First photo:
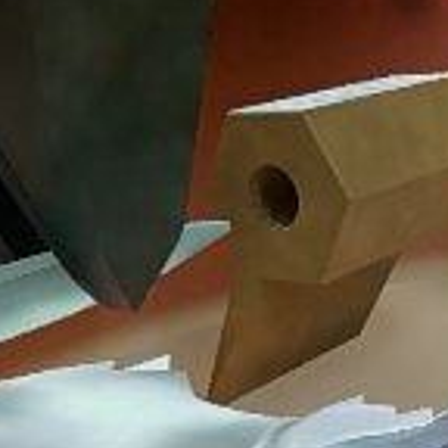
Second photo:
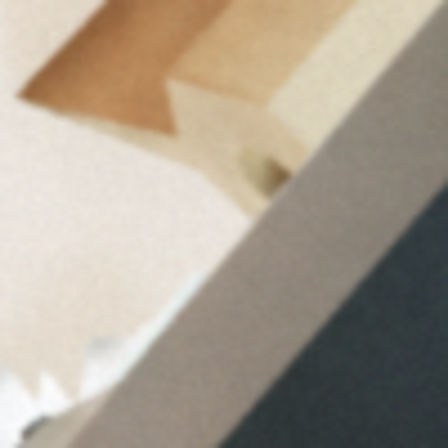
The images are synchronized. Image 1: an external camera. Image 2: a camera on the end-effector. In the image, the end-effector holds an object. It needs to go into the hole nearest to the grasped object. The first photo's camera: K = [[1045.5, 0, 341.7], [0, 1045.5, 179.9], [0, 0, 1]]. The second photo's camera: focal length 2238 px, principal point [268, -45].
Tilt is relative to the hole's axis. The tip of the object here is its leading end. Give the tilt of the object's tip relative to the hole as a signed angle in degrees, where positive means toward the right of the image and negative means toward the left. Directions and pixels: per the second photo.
-10°

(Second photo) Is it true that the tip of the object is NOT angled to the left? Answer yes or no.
no

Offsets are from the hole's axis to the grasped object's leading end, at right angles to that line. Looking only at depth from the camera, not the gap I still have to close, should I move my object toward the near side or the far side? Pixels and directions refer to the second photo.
Toward the near side.
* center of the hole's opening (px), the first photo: [272, 197]
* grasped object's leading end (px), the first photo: [225, 226]
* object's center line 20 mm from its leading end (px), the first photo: [126, 260]
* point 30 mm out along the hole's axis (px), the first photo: [102, 252]
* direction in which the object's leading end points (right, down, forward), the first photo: [0.47, -0.16, 0.87]
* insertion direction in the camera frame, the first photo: [0.61, -0.20, 0.76]
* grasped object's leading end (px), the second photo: [203, 276]
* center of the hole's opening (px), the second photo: [276, 184]
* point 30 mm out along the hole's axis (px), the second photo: [54, 442]
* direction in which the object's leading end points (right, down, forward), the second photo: [0.47, -0.77, 0.43]
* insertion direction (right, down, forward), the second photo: [0.62, -0.67, 0.41]
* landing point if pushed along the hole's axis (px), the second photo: [275, 192]
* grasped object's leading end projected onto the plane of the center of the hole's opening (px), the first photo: [277, 209]
